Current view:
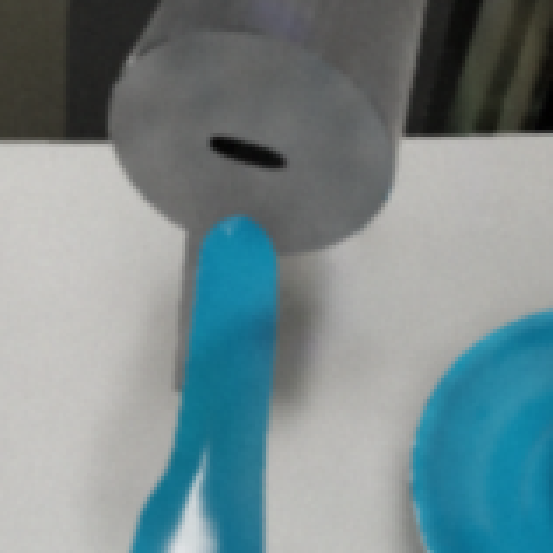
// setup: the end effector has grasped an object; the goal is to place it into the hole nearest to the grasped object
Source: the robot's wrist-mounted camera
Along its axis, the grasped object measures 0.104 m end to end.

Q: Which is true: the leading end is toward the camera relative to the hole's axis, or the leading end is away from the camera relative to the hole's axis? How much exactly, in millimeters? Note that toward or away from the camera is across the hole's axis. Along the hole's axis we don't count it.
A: 4 mm away
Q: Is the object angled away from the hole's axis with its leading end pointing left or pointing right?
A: left
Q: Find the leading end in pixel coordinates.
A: [241, 220]
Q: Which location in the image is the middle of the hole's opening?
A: [247, 152]
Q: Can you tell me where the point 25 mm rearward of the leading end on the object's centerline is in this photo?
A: [229, 346]
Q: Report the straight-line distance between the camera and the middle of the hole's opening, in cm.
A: 16.8 cm
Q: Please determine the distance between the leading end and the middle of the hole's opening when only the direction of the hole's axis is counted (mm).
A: 11
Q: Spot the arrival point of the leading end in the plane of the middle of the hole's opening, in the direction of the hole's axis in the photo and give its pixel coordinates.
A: [257, 173]
